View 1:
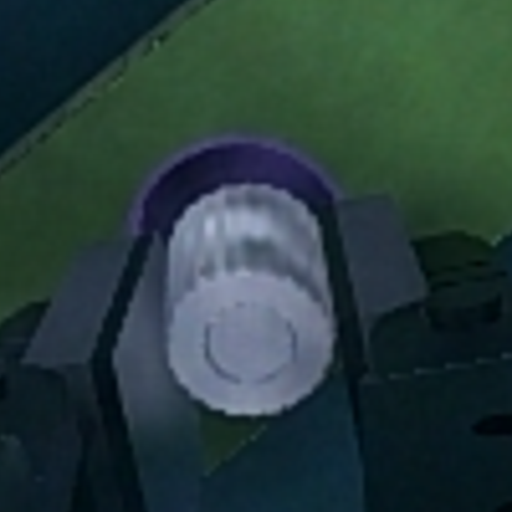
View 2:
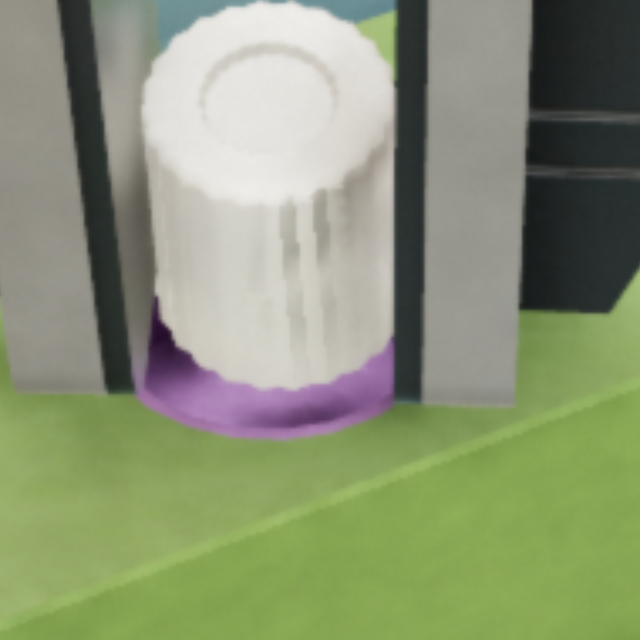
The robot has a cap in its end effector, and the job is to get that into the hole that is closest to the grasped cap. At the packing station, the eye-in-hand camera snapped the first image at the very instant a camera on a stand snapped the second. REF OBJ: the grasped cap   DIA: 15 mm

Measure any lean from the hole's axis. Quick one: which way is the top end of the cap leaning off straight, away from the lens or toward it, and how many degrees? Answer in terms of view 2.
Toward the lens, 10°

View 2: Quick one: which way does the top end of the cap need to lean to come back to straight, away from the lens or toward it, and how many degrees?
Away from the lens, 10°

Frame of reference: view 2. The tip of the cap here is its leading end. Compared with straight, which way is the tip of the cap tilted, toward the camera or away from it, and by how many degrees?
Away from the camera, 10°

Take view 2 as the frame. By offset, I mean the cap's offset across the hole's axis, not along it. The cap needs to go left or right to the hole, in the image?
Left

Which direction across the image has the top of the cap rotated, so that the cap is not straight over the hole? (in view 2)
Left
